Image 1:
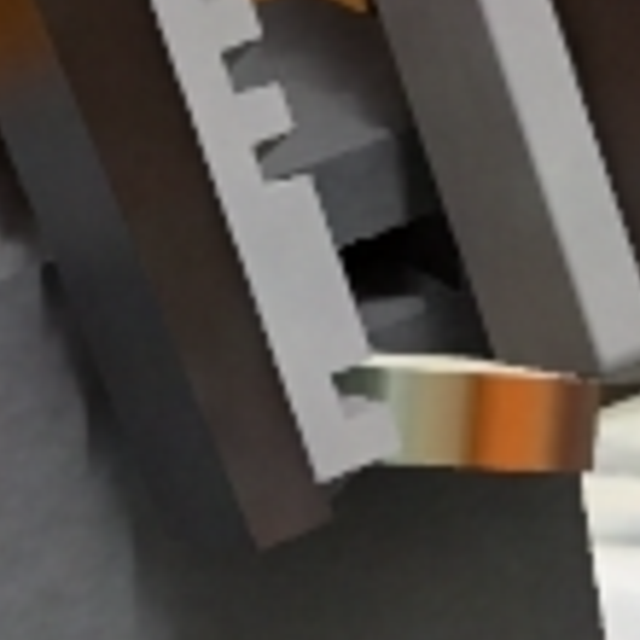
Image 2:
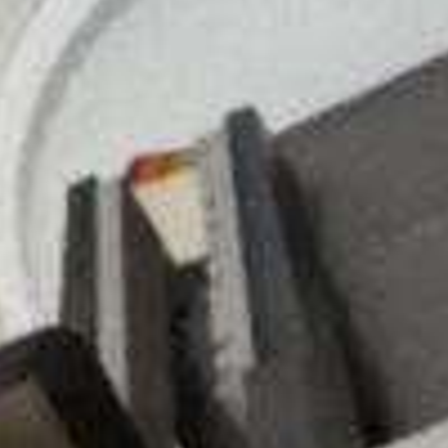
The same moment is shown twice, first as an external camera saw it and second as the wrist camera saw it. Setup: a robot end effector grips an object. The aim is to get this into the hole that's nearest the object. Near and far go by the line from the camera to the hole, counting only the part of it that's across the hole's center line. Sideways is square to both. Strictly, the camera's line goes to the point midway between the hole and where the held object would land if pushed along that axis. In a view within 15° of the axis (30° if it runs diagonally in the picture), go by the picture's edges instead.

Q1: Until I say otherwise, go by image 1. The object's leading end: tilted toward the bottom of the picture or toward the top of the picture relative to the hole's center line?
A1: down

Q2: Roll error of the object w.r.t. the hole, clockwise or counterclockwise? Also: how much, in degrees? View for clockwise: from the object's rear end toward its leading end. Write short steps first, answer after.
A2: Across its leading end, its midline runs from (351, 436) to (358, 351)
Matched to the hole, that would run from (367, 434) to (342, 353)
So it's rolled about 23° clockwise
=> clockwise, 23°

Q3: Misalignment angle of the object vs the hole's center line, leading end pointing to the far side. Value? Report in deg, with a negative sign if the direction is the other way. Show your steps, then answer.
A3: Leading end at (355, 394)
10 mm back along its center line: (435, 411)
If it were straight, that would be at (464, 465)
The difference has a component of 46.9 px to the near side
At about 18.15 px/mm, that's 46.9 / 18.15 = 2.6 mm
Its rear end leans asin(2.6 / 10) = 15° that way, so its leading end points to the far side
=> 15

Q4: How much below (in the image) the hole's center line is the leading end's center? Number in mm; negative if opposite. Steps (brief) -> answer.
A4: Leading end at (355, 394), hole at (344, 294)
Gap along the axis ≈ 4.0 mm
Pushed straight in, it lands at (314, 367)
Its miss has a component of 78.4 px toward the bottom of the picture
Scale that way ≈ 20.92 px/mm
Offset = 78.4 / 20.92 = 3.7 mm
=> 3.7

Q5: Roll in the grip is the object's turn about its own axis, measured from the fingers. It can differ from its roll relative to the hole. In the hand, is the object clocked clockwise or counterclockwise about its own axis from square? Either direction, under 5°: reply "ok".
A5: clockwise
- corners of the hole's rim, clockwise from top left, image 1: (221, 293), (448, 206), (463, 295), (239, 383)
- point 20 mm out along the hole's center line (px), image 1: (571, 429)
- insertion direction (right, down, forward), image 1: [-0.47, -0.32, 0.83]
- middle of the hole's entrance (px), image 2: (217, 296)
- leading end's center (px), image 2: (221, 250)
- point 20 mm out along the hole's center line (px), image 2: (135, 152)
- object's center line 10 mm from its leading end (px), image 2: (185, 188)
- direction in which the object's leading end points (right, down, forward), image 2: [0.44, 0.73, 0.52]
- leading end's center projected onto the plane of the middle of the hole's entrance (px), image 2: (236, 278)

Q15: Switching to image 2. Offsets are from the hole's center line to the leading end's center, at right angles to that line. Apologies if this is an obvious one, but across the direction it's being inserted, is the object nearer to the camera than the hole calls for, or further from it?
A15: further

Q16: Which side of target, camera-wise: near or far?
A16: Far.
